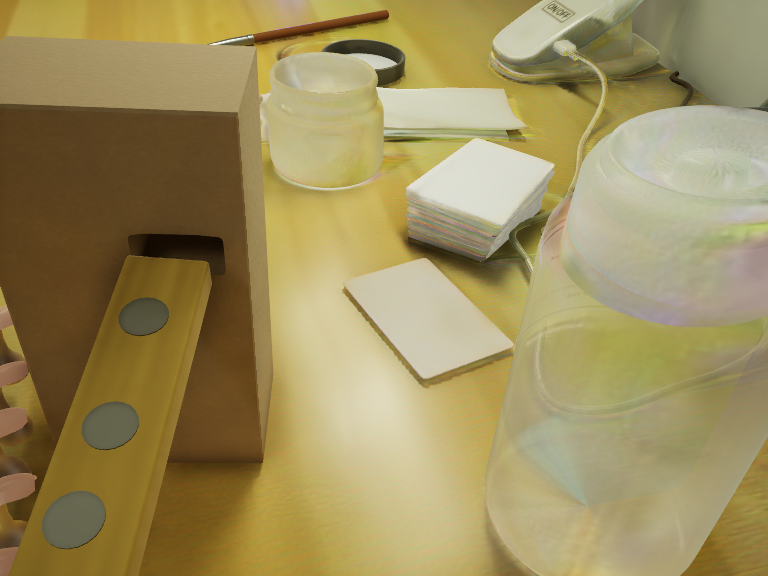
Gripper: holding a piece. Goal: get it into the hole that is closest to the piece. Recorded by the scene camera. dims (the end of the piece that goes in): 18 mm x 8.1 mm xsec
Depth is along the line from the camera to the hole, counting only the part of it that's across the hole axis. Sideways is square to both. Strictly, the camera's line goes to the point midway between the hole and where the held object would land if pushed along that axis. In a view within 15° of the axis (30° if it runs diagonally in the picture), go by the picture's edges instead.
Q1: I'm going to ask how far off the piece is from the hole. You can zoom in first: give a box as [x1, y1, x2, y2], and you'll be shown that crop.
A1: [0, 140, 430, 570]
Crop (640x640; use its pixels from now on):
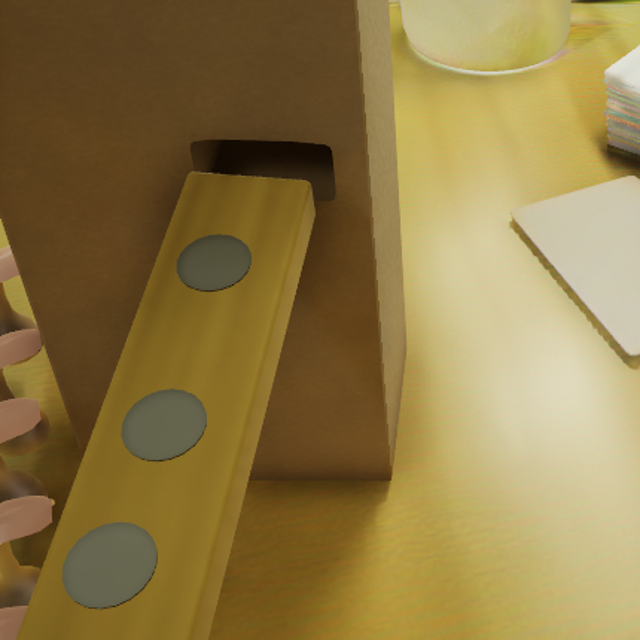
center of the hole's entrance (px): (264, 170)
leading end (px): (253, 191)
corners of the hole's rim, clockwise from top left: (188, 138), (331, 142), (336, 201), (199, 198)
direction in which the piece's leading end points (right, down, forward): [0.03, -0.75, 0.66]
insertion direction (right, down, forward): [-0.04, -0.62, 0.78]
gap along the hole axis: 5.9 mm
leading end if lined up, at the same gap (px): (256, 194)
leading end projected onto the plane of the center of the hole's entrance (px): (261, 168)
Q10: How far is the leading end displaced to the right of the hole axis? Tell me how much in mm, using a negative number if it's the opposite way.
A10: -0.6
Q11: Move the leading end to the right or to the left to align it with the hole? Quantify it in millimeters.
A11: 0.6 mm right
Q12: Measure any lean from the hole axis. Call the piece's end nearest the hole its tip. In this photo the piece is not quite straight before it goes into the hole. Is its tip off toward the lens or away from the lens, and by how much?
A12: Toward the lens, 11°
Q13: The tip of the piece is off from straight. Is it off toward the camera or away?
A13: toward
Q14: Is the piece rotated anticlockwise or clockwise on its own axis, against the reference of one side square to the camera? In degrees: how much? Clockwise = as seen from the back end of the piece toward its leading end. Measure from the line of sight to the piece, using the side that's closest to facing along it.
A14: 19° anticlockwise
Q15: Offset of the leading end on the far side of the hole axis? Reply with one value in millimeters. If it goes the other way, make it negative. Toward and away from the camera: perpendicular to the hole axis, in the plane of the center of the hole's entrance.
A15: -0.3
